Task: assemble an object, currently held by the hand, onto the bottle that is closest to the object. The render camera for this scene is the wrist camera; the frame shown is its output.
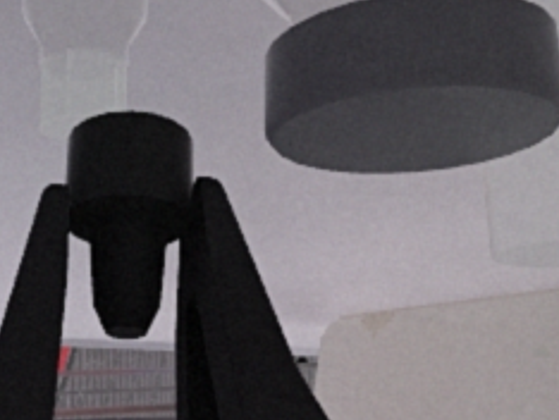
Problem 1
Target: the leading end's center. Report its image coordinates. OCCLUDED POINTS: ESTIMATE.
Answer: [129, 142]
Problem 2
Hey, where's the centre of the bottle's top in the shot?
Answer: [83, 129]
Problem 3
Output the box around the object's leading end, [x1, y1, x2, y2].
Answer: [68, 110, 192, 171]
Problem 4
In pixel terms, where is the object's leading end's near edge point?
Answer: [132, 109]
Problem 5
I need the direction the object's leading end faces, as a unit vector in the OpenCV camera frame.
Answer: [0.02, -0.89, 0.46]
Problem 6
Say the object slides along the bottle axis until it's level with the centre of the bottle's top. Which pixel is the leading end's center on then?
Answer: [130, 119]
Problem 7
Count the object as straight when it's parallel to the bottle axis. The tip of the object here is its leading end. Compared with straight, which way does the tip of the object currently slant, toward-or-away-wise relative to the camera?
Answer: Away from the camera
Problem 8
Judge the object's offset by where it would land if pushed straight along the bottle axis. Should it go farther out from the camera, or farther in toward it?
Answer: Farther out from the camera, 4.8 mm.
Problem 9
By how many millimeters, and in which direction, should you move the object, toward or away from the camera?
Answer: 4.8 mm away from the camera
